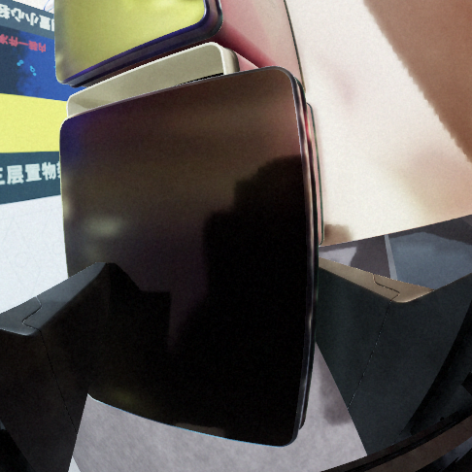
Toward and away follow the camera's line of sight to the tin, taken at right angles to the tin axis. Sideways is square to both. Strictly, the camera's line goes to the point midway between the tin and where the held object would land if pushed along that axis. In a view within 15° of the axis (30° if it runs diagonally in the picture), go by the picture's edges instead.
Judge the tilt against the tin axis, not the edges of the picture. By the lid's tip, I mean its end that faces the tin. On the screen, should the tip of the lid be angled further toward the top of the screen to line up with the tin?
Yes
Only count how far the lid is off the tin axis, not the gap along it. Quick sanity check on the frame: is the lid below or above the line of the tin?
Below
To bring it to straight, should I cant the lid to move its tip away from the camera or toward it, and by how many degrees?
Tip toward the camera, 9°
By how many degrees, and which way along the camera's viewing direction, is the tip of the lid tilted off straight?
9° away from the camera
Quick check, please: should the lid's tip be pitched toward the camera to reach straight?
Yes
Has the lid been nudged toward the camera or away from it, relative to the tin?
Toward it
